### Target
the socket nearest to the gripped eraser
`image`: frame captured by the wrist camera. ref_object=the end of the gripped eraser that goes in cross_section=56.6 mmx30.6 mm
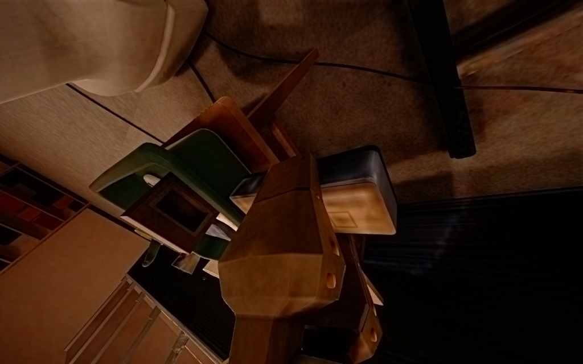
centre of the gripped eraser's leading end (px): [253, 203]
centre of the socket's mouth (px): [184, 209]
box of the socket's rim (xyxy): [154, 185, 209, 232]
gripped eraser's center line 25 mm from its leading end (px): [269, 202]
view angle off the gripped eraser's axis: 39.1°
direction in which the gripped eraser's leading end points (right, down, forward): [-0.77, 0.13, 0.62]
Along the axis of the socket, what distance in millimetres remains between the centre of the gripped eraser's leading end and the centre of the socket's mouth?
Hard to tell from this far: probably 92 to 121 mm. A closer look would settle it.
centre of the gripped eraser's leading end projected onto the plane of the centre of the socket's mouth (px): [203, 208]
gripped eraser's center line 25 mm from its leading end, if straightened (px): [270, 202]
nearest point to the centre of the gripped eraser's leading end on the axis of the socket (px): [233, 205]
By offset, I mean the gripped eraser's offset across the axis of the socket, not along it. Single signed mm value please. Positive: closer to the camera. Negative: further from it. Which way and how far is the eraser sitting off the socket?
-24.7
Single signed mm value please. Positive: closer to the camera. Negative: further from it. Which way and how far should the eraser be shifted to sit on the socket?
24.7
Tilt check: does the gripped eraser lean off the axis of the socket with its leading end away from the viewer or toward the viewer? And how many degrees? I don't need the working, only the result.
away, 1.2°
